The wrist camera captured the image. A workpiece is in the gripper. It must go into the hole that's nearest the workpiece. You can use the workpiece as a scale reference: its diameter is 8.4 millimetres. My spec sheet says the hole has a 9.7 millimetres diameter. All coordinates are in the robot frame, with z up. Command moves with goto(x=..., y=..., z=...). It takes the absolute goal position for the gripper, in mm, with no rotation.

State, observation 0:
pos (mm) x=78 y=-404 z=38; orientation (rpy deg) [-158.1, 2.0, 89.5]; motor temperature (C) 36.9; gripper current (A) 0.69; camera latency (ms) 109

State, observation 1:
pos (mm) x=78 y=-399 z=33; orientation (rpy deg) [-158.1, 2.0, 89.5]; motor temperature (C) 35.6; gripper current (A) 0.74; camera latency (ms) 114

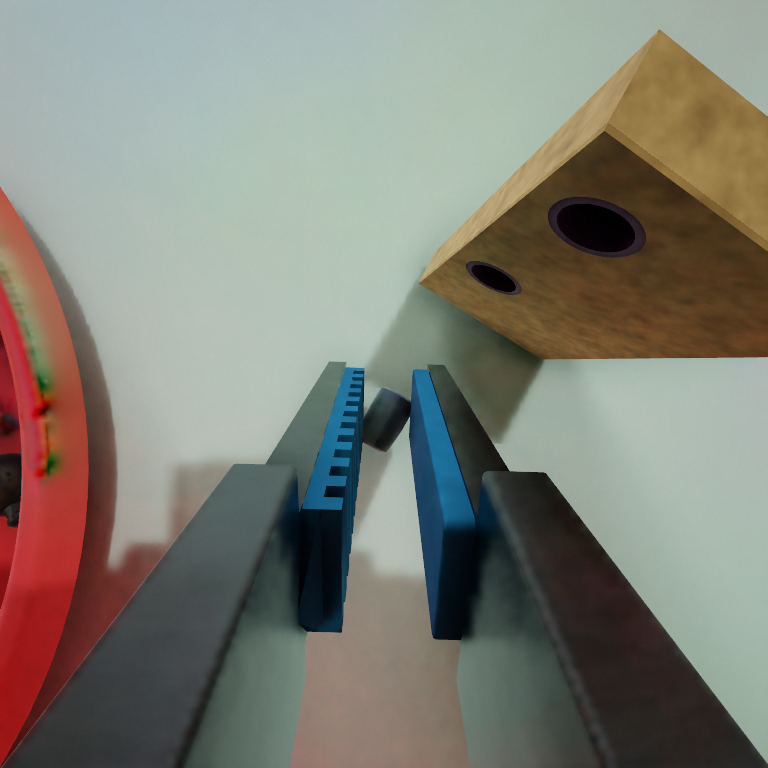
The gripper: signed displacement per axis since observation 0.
x=0 y=5 z=-5
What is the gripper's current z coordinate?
33
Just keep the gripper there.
goto(x=78, y=-399, z=33)
